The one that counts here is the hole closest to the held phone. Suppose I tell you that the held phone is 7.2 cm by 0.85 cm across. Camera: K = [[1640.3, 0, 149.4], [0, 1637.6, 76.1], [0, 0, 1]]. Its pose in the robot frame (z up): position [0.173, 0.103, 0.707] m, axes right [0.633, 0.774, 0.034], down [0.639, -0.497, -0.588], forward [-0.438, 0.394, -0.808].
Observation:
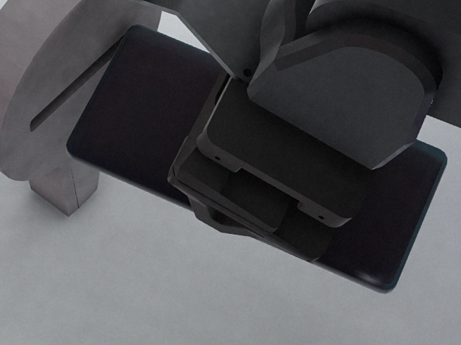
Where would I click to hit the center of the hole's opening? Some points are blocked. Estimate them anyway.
[84, 77]
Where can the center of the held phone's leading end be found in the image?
[97, 86]
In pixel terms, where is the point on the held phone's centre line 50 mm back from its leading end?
[200, 130]
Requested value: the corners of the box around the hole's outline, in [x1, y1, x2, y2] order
[30, 25, 136, 131]
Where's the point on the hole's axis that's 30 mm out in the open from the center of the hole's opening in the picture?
[135, 113]
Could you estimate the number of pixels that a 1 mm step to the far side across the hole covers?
0.9
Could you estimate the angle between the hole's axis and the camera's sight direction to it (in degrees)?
67°
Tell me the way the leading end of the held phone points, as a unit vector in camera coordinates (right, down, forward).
[-0.91, -0.38, 0.18]
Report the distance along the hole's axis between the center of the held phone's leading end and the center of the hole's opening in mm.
10.2 mm
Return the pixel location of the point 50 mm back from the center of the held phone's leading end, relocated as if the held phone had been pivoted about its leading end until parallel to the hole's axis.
[185, 148]
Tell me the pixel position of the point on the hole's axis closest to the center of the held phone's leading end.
[101, 89]
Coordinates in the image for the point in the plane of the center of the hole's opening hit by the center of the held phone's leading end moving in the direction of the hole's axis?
[80, 74]
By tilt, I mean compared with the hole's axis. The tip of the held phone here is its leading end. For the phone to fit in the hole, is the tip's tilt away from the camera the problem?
No
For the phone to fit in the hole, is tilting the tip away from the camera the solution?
Yes
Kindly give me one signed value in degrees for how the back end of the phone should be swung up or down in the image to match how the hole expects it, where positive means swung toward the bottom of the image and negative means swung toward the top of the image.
+12°
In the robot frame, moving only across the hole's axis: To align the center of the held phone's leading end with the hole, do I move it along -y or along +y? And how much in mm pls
+y, 2.7 mm
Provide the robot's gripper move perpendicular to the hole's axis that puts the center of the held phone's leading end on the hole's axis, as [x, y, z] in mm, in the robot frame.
[-0.5, 2.7, -5.1]
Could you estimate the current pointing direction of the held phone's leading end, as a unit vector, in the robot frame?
[-0.90, -0.44, 0.05]
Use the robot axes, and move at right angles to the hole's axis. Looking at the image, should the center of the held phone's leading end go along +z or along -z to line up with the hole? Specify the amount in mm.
-z, 5.1 mm
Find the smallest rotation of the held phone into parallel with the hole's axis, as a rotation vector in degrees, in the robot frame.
[1, -3, -15]
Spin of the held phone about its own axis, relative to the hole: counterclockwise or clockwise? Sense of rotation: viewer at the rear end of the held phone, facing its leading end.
counterclockwise
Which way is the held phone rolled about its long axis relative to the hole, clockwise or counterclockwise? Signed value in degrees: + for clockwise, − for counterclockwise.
-7
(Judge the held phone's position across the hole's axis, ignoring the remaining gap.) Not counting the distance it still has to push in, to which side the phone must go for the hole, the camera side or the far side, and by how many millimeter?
To the far side, 5.8 mm.
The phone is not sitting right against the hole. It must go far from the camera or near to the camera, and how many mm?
Far from the camera, by 5.8 mm.
